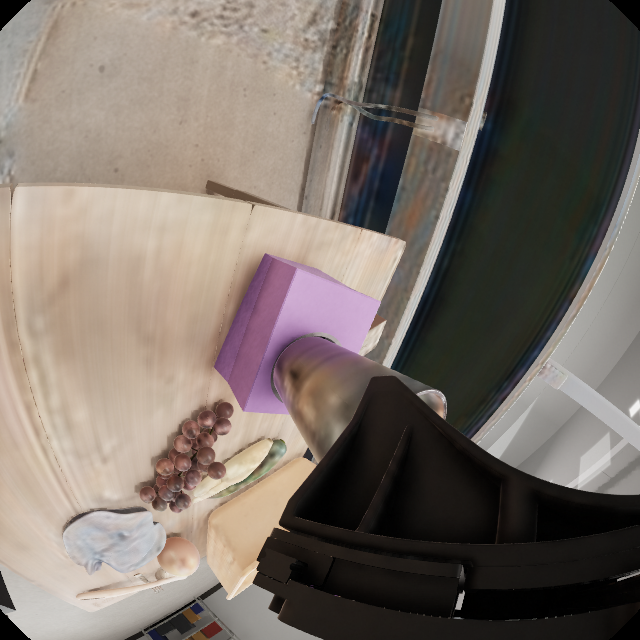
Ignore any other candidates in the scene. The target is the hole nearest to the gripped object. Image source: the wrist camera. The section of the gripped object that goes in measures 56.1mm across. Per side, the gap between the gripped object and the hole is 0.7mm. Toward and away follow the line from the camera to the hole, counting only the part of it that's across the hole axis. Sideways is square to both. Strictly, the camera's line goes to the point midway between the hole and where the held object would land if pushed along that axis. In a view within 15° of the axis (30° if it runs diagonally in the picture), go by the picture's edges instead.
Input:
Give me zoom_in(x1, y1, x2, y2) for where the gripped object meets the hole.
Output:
zoom_in(240, 300, 390, 450)
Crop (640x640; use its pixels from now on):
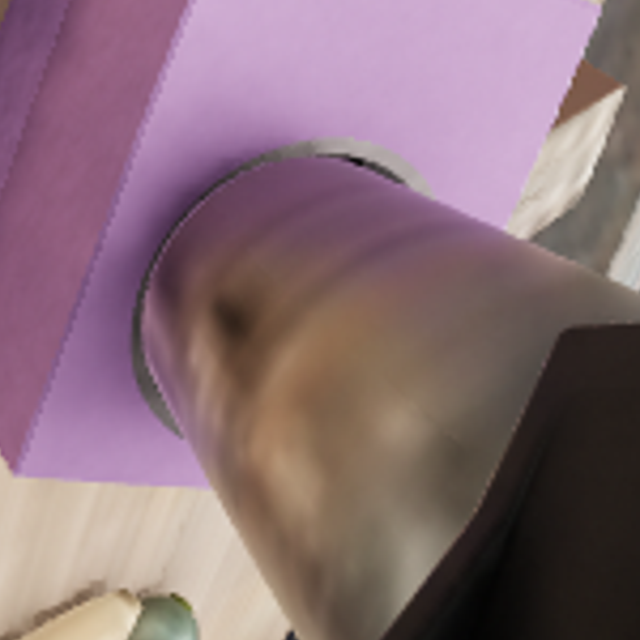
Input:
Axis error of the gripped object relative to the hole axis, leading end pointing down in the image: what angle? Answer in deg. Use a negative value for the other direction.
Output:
1
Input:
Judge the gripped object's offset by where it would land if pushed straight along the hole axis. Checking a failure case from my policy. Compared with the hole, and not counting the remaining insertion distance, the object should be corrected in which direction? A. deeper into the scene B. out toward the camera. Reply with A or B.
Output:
A
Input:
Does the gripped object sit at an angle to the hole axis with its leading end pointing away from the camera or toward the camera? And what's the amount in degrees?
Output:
Toward, 1 degree
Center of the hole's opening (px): (297, 304)
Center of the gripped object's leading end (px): (273, 289)
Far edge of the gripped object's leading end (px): (346, 360)
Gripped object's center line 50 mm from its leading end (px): (447, 449)
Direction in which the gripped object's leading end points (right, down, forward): [-0.53, -0.34, 0.78]
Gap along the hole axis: 3.1 mm
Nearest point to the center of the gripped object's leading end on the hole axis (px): (306, 313)
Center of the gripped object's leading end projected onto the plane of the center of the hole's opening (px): (265, 281)
